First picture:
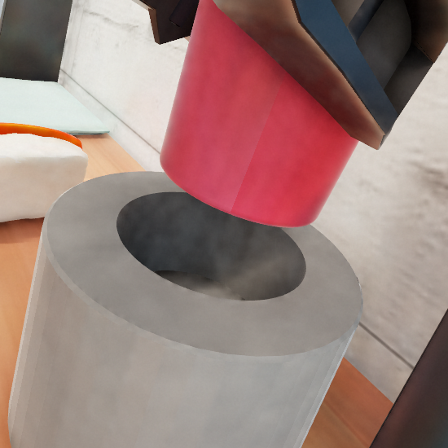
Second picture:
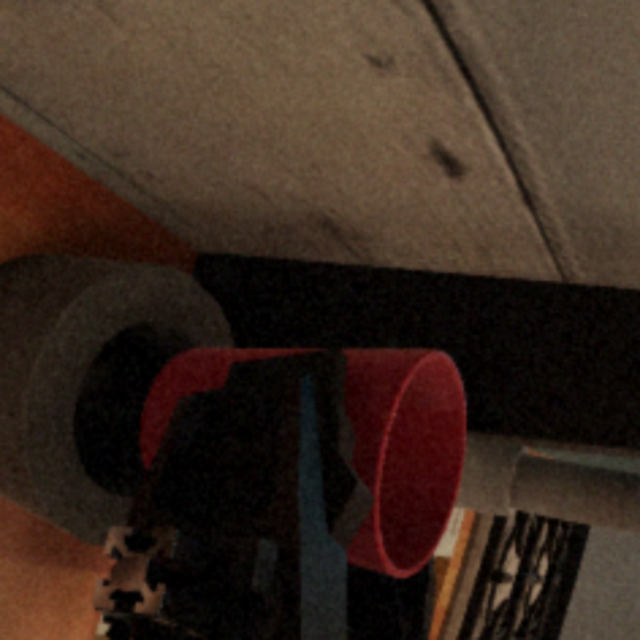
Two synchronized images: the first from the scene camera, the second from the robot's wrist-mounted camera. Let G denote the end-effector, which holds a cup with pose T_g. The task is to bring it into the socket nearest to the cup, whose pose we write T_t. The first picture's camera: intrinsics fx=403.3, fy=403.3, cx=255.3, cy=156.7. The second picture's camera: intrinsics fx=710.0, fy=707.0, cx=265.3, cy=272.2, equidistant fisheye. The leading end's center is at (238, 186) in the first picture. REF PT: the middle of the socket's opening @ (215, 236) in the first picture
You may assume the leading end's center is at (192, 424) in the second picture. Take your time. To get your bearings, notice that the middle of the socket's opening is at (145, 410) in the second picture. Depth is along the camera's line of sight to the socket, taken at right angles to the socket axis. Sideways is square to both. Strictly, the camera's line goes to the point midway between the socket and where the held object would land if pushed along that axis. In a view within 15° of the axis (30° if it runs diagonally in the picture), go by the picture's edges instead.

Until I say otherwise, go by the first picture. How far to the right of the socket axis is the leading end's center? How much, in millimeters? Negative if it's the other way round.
1.4
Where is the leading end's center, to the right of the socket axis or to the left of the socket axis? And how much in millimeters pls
1.4 mm right
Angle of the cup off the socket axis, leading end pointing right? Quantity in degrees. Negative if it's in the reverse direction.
-3
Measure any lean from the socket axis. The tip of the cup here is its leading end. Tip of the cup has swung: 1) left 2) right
1
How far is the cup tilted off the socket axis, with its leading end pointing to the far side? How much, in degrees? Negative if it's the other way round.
-2
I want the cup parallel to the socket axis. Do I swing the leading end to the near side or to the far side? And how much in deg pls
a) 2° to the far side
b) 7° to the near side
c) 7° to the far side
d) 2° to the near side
a
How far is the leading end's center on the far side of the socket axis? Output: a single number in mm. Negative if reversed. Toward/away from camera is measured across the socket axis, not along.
-1.2
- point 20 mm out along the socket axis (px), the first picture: (242, 151)
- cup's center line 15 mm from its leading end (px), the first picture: (265, 119)
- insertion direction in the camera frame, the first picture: [-0.31, 0.91, 0.27]
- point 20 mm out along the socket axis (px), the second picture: (211, 429)
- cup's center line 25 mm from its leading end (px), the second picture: (288, 442)
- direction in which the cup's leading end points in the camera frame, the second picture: [-0.82, -0.02, 0.58]
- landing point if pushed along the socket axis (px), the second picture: (151, 411)
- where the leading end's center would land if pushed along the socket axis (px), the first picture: (221, 240)
